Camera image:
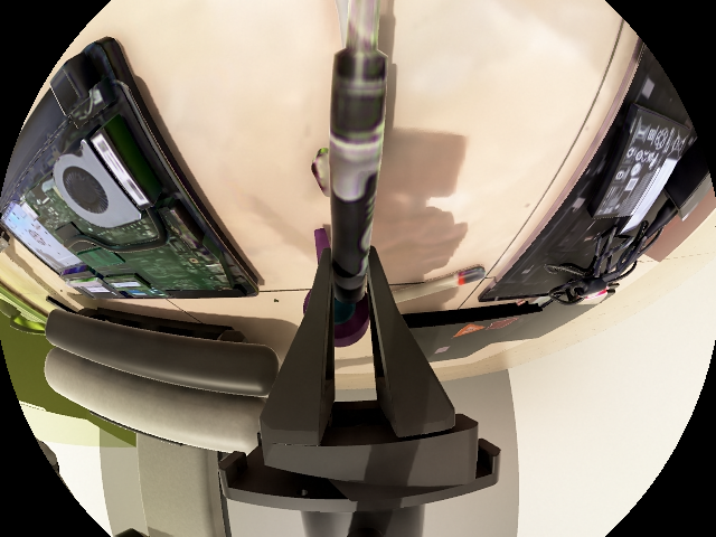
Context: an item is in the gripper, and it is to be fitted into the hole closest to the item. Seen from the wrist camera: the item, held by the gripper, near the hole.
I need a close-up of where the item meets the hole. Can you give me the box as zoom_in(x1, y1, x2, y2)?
zoom_in(270, 180, 420, 330)
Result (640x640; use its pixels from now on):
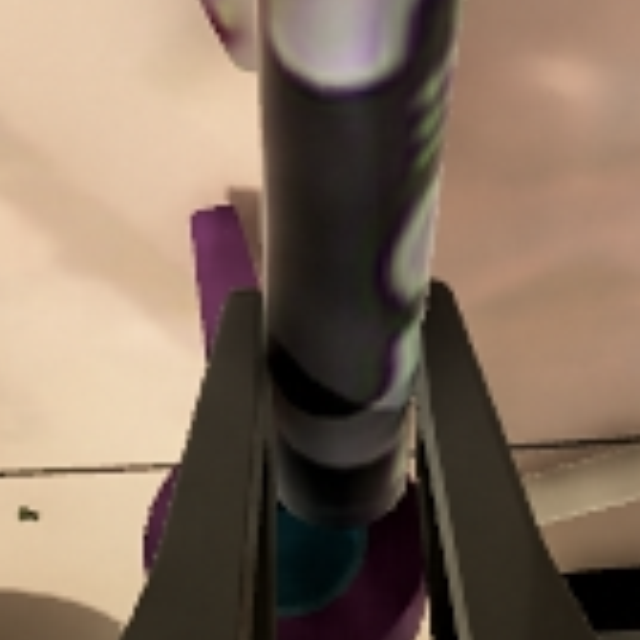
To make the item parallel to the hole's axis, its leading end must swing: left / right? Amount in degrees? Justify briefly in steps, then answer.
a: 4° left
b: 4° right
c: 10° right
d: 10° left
Leading end at (339, 470)
50 mm back along its center line: (347, 238)
If it were straight, that would be at (309, 239)
The difference has a component of 37.7 px right
At about 10.69 px/mm, that's 37.7 / 10.69 = 3.5 mm
Its back end leans asin(3.5 / 50) = 4° that way, so its leading end points left
Final answer: b
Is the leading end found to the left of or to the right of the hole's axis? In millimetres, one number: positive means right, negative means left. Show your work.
Leading end at (339, 470), hole at (284, 538)
Gap along the axis ≈ 3.1 mm
Pushed straight in, it lands at (340, 479)
Its miss has a component of 66.7 px right
Scale that way ≈ 7.44 px/mm
Offset = 66.7 / 7.44 = 9.0 mm
Final answer: 9.0
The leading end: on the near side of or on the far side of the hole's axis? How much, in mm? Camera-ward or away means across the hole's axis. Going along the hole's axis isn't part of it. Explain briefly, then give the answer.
Leading end at (339, 470), hole at (284, 538)
Gap along the axis ≈ 3.1 mm
Pushed straight in, it lands at (340, 479)
Its miss has a component of 46.3 px to the far side
Scale that way ≈ 6.8 px/mm
Offset = 46.3 / 6.8 = 6.8 mm
Final answer: Far side, 6.8 mm
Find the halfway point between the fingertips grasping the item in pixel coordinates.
(338, 301)
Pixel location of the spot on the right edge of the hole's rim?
(356, 523)
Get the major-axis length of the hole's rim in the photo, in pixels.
147 px
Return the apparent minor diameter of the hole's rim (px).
133 px
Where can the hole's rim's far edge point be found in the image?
(272, 472)
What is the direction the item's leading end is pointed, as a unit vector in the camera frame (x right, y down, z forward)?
[-0.05, 0.51, 0.86]
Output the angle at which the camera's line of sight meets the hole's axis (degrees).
23°
